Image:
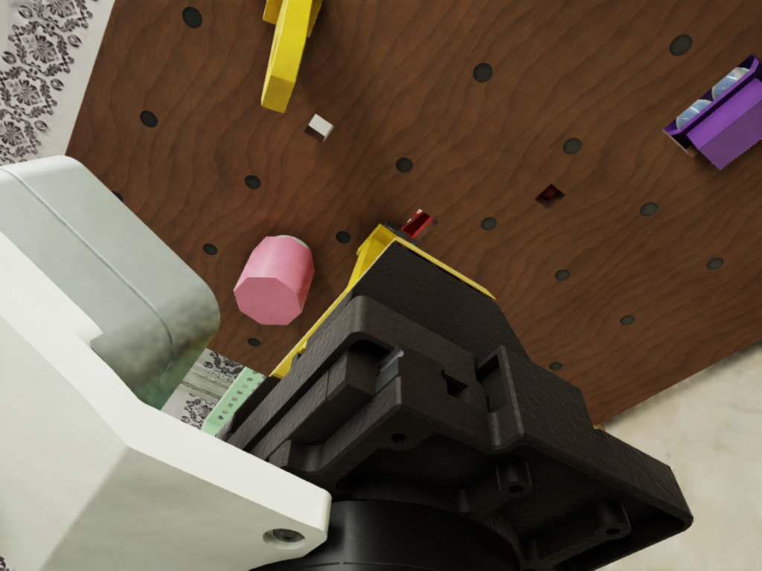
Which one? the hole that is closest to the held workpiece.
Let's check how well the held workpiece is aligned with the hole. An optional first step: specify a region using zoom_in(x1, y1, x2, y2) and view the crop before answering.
zoom_in(330, 150, 470, 290)
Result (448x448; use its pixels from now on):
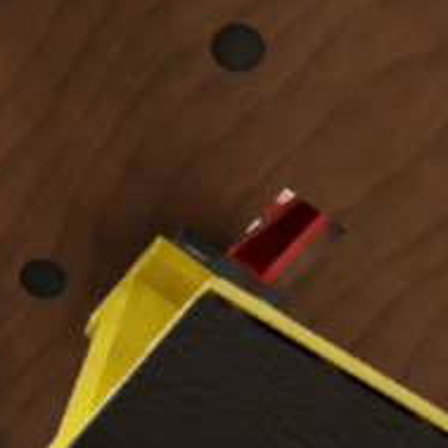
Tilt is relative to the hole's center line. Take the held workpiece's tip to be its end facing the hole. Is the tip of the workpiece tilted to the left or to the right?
The tip is tilted to the right.
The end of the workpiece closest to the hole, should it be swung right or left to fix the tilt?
It should be swung left.
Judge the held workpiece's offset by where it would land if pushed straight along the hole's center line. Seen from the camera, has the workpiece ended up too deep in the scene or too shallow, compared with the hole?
Too deep
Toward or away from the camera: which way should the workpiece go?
Toward the camera
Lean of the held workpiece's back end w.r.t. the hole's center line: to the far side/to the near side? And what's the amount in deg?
near side, 5.9°
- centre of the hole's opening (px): [269, 257]
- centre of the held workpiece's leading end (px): [226, 272]
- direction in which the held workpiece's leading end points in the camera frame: [0.16, -0.57, 0.80]
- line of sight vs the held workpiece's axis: 30.6°
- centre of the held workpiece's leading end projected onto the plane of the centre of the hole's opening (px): [227, 261]
